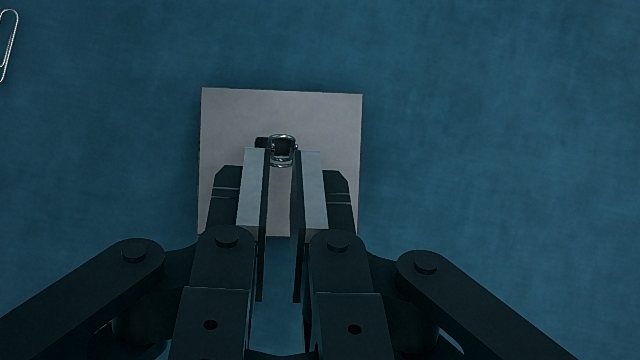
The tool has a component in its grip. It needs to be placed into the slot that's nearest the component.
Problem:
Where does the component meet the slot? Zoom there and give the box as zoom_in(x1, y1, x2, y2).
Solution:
zoom_in(220, 120, 330, 230)
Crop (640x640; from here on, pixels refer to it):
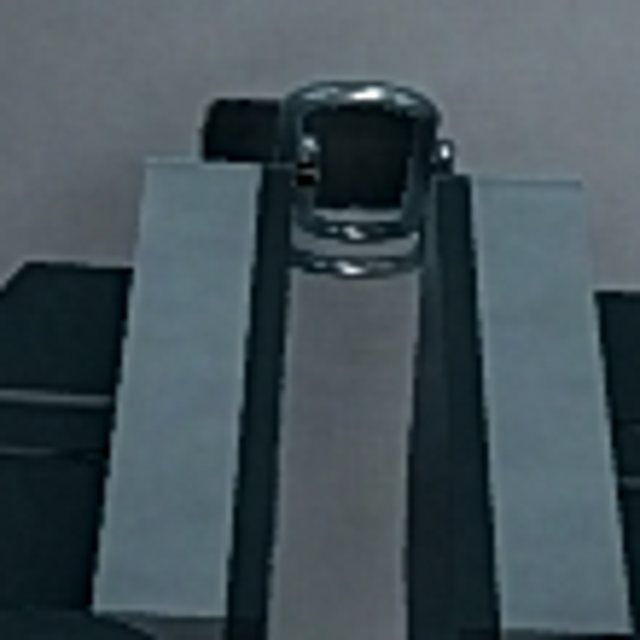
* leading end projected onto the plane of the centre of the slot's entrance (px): (342, 257)
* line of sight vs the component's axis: 16 deg
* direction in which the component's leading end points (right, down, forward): [-0.08, 0.25, 0.96]
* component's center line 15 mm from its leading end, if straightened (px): (356, 282)
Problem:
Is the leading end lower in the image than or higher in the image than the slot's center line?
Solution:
lower
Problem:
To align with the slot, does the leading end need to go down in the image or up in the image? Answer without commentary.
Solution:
up
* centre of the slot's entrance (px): (318, 156)
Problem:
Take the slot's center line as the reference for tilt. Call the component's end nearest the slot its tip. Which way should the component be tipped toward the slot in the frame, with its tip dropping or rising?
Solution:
rising
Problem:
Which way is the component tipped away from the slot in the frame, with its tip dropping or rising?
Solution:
dropping
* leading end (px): (350, 271)
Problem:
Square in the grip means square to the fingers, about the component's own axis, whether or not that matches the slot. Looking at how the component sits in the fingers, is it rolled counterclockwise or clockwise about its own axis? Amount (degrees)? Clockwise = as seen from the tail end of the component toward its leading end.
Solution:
0 deg
